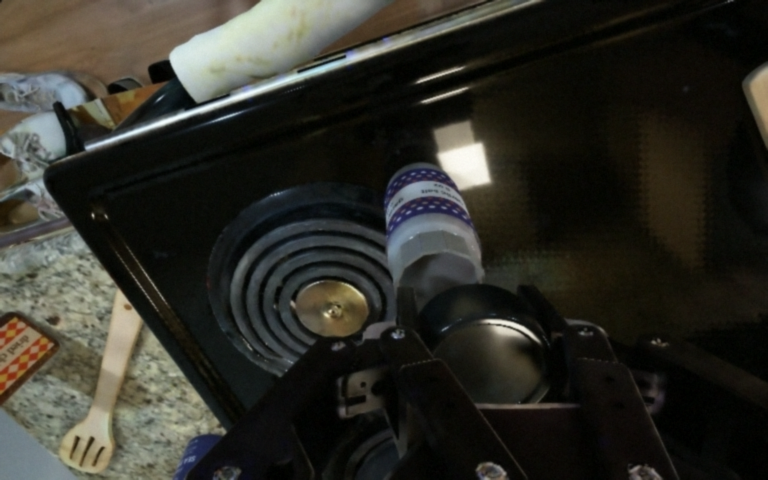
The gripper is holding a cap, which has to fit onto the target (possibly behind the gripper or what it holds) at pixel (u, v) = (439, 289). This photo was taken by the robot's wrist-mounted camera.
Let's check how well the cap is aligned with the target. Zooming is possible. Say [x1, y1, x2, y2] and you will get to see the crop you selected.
[370, 200, 610, 440]
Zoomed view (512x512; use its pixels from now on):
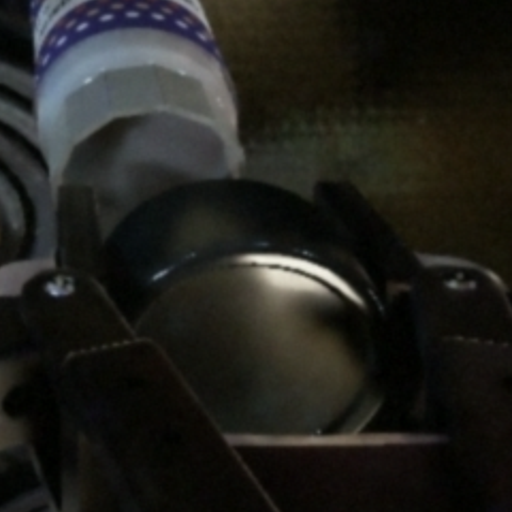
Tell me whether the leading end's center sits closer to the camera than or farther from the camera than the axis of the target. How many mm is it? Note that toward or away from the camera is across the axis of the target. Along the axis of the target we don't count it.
6 mm farther
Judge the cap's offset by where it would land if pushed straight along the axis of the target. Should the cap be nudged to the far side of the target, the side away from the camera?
No
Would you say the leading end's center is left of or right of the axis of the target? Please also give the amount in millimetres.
8 mm right
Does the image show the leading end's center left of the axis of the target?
no
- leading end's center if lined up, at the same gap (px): (165, 269)
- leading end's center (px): (219, 286)
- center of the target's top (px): (149, 190)
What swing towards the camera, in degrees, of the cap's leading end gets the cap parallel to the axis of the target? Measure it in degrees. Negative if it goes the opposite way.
6
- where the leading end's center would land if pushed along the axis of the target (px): (196, 207)
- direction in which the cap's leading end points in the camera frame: [0.01, -0.38, 0.93]
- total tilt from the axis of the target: 6°
